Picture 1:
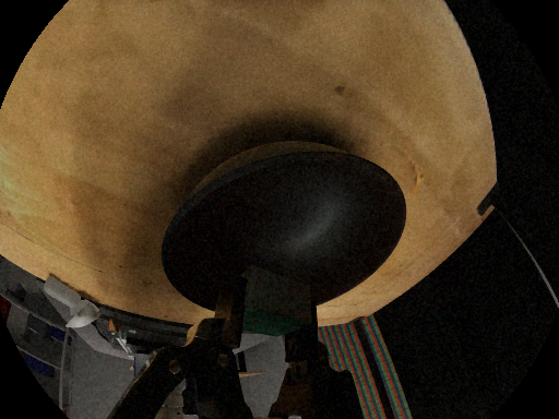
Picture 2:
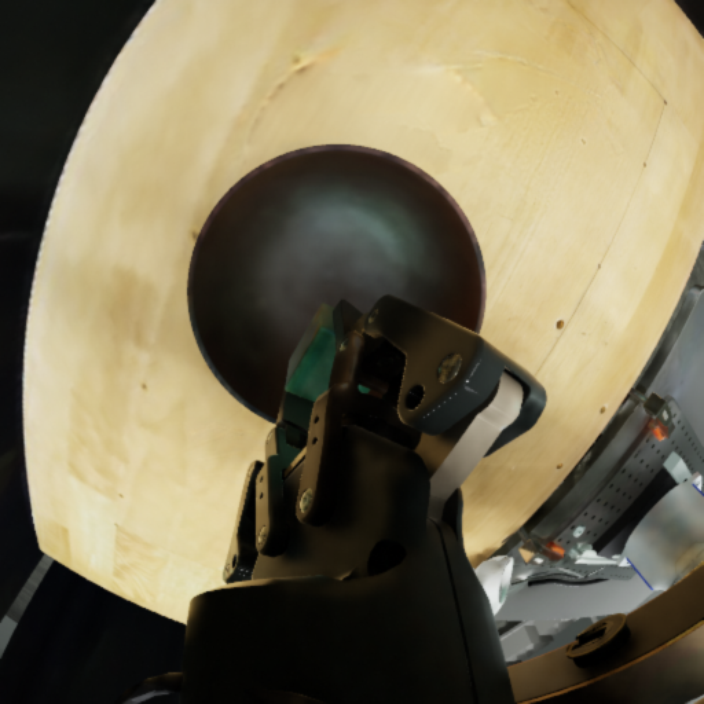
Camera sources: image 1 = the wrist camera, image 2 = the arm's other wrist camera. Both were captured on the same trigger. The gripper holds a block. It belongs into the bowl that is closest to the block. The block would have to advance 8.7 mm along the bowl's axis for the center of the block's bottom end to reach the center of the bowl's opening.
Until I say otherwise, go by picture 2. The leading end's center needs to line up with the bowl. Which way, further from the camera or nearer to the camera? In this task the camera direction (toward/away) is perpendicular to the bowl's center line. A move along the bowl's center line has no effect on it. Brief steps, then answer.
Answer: Picture 2: leading end at (336, 345), bowl at (338, 303)
Picture 1: leading end at (266, 286), bowl at (295, 272)
Let g be the gap along the axis, d the offset away from picture 2's camera, and s the offset to the right in picture 2
s ≈ -3.2 mm
In picture 2 it looks 21.6 mm out along the axis: 0.21 g + 0.98 d + 0.04 s = 21.6
In picture 1 it looks 4.1 mm out along the axis: 0.87 g - 0.09 d + 0.48 s = 4.1
Solving: g = 8.6 mm, d = 20.3 mm
=> nearer

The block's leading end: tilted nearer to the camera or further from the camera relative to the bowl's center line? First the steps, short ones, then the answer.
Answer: If it were straight, the block would be seen about 19° from end-on
It's seen about 33° from end-on
Its tail end leans 33 - 19 = 14° further from the camera, so its leading end points nearer to the camera
=> nearer

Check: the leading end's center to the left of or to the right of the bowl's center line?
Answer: left
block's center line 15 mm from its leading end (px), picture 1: (265, 309)
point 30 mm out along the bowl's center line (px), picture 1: (307, 313)
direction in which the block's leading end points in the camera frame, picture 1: [0.04, -0.65, 0.76]
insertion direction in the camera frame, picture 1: [-0.20, -0.65, 0.73]
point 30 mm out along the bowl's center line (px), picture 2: (340, 317)
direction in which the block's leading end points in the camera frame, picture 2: [-0.07, -0.56, 0.83]
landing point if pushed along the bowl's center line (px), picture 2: (336, 340)
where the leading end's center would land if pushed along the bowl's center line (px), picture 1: (264, 275)
